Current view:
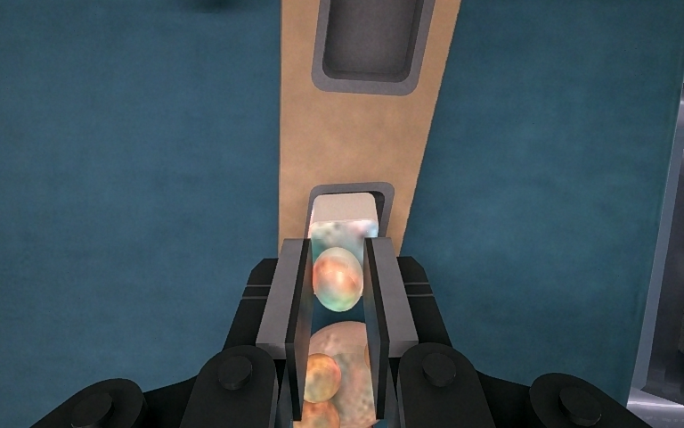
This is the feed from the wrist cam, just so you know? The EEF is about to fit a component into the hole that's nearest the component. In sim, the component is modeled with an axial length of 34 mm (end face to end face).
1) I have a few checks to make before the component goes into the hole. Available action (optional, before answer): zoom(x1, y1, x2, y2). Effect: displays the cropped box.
zoom(200, 100, 450, 350)
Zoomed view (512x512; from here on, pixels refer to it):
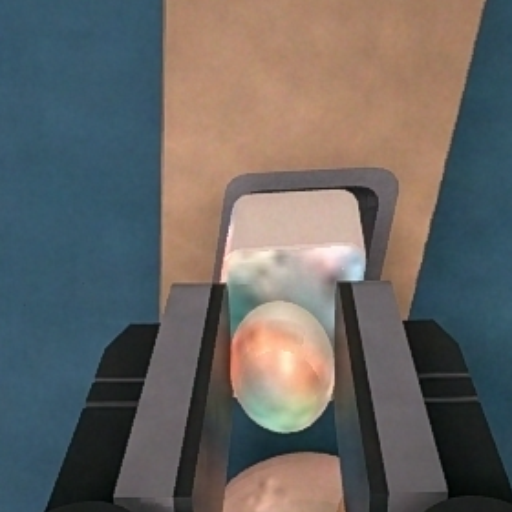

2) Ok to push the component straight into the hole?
Not yet. Tilt the component's rear end 4° farther from the camera, pivoting on its leading end. Move the component 2.1 mm right and 2.9 mm farther from the camera. Then push it straight in.

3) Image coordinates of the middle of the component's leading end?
[284, 259]

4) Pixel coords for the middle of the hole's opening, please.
[296, 261]

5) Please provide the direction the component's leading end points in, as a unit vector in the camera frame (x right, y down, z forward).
[0.01, -0.48, 0.88]

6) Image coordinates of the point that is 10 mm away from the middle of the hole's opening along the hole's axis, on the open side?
[296, 296]

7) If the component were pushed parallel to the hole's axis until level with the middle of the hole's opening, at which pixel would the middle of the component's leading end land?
[284, 247]
